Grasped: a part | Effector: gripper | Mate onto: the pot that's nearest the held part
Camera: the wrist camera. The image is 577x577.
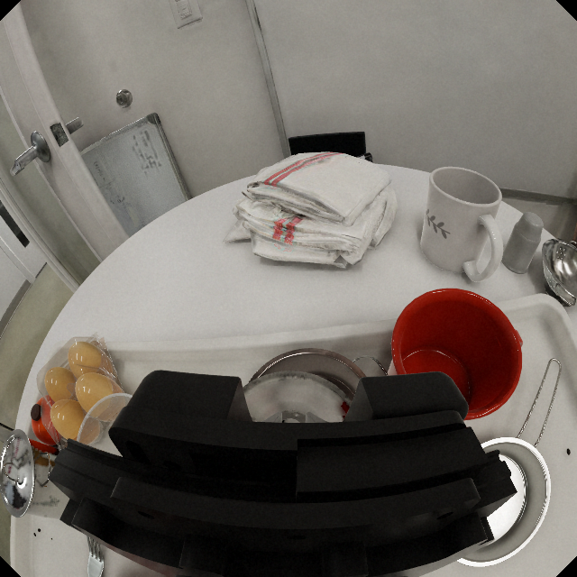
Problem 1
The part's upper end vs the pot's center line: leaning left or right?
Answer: Right

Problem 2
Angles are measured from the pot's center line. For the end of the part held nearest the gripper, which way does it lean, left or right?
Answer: right

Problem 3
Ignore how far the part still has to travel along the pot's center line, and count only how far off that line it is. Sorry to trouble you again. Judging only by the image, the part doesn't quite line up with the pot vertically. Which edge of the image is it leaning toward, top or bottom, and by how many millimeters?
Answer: Bottom, 20.5 mm
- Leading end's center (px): (290,435)
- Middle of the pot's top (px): (305,409)
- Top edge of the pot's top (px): (303,348)
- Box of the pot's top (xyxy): [238, 347, 376, 479]
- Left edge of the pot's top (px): (238,411)
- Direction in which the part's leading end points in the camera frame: [0.01, 0.68, 0.73]
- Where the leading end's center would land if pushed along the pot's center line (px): (294,438)
